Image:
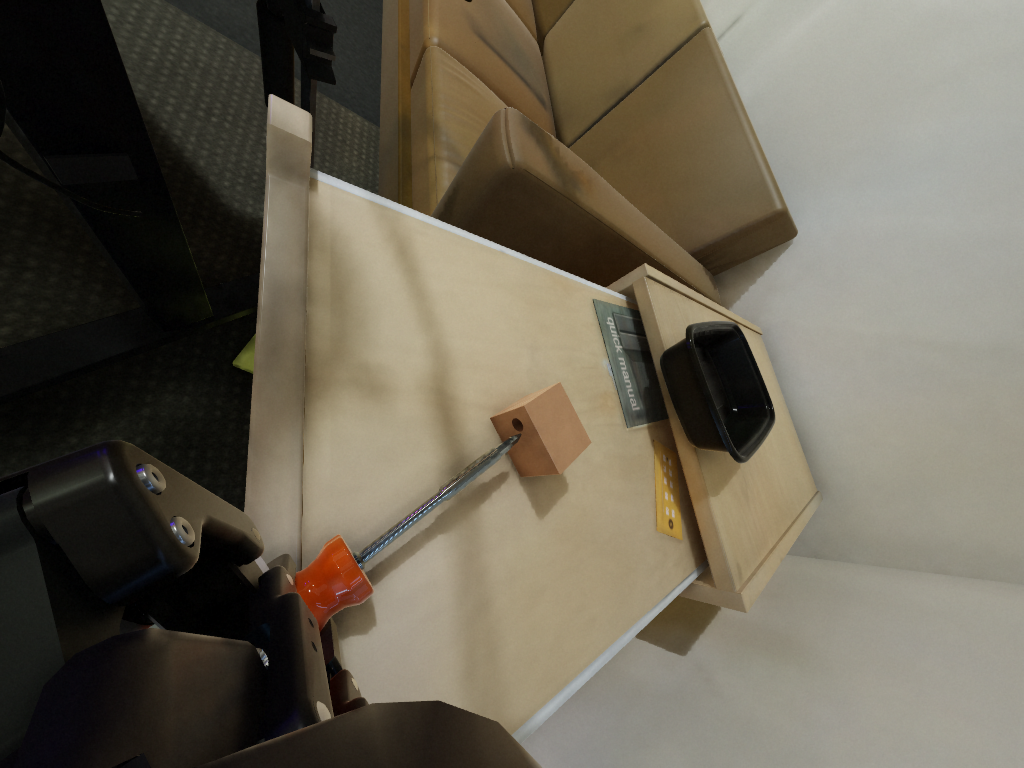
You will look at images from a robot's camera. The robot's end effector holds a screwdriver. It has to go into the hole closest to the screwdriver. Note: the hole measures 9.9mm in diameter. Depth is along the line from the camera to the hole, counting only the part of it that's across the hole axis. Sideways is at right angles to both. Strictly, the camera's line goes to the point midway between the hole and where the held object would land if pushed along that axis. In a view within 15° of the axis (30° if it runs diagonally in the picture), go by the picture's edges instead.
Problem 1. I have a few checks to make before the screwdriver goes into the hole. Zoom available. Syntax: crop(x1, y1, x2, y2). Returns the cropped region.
crop(470, 380, 570, 480)
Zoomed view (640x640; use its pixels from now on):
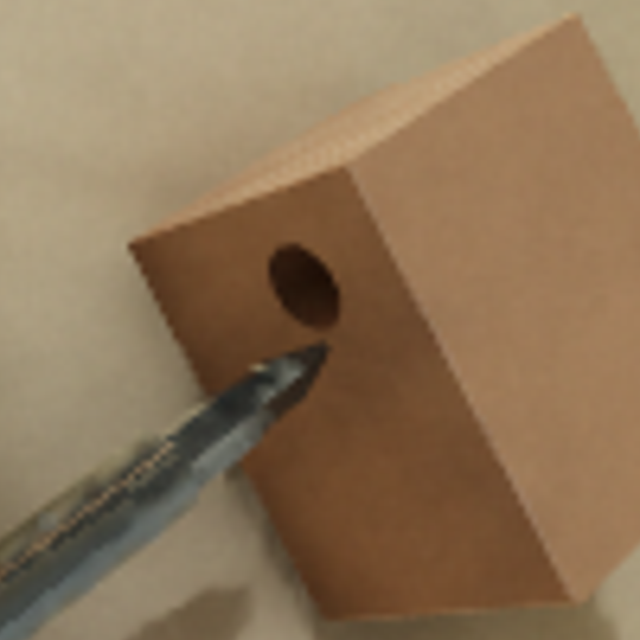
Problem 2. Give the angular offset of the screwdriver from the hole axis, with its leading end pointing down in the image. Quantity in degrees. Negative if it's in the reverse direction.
-1
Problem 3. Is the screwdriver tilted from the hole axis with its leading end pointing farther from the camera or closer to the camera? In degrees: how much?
6° closer
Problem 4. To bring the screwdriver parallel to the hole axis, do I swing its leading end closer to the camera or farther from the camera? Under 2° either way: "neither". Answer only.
farther
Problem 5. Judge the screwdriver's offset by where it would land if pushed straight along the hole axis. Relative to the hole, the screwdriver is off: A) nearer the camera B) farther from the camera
A
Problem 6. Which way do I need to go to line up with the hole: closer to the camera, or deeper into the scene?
Deeper into the scene.
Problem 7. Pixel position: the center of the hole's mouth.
[304, 287]
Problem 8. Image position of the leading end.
[325, 347]
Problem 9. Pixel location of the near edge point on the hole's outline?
[328, 269]
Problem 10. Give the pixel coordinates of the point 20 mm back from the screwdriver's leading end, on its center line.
[183, 457]
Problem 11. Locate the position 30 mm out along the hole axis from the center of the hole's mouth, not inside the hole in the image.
[97, 434]
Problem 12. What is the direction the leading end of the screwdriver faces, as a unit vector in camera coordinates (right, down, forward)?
[0.69, -0.43, 0.58]
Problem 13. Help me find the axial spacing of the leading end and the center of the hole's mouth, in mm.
4.4
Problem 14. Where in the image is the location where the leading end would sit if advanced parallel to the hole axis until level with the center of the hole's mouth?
[352, 326]
